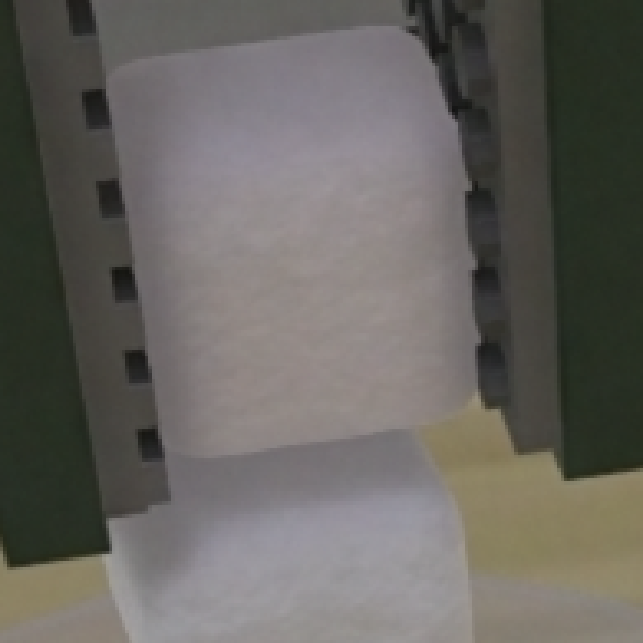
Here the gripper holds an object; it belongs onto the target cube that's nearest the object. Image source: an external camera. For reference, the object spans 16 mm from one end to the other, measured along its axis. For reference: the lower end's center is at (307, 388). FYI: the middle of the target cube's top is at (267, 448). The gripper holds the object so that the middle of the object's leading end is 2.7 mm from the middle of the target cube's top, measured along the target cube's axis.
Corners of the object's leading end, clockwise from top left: (131, 344), (439, 297), (489, 434), (162, 487)
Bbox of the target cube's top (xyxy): [85, 339, 458, 569]
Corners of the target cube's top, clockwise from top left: (85, 396), (374, 339), (458, 502), (149, 569)
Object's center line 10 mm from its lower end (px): (286, 209)
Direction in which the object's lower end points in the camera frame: [0.01, 0.74, 0.67]
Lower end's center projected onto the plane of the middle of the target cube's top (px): (312, 434)
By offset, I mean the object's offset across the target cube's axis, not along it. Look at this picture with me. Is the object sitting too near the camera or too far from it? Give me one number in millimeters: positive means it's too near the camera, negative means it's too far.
-0.8 mm
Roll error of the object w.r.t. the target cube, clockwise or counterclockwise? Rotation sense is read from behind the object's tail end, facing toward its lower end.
Clockwise
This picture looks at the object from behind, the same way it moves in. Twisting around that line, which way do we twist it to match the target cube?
Counterclockwise.
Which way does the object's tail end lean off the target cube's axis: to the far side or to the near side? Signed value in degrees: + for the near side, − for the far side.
0.7
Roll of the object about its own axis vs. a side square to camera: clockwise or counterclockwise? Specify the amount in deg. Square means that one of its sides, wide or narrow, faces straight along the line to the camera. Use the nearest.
5.6 deg counterclockwise
